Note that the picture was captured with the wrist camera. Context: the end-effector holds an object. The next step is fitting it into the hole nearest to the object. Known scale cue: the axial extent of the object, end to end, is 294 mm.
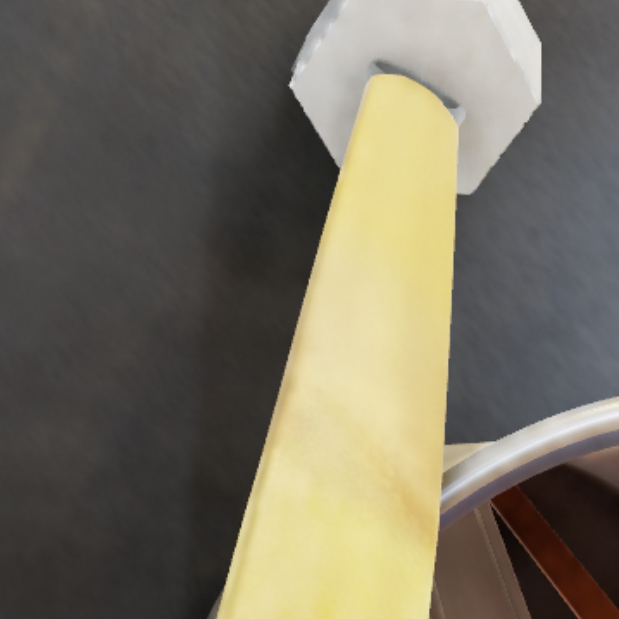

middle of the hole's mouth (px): (414, 96)
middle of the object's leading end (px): (413, 97)
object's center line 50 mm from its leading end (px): (389, 212)
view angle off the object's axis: 23°
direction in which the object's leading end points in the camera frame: [0.06, -0.37, 0.93]
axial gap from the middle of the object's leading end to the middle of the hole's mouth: 4.2 mm
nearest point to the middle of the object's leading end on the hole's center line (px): (412, 105)
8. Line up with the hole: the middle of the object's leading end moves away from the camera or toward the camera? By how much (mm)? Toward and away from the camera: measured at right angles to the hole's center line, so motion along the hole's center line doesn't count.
away, 1.8 mm
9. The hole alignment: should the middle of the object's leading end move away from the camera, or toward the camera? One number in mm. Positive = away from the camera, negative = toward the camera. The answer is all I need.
1.8
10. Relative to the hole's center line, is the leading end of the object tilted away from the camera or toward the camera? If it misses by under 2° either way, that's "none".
away
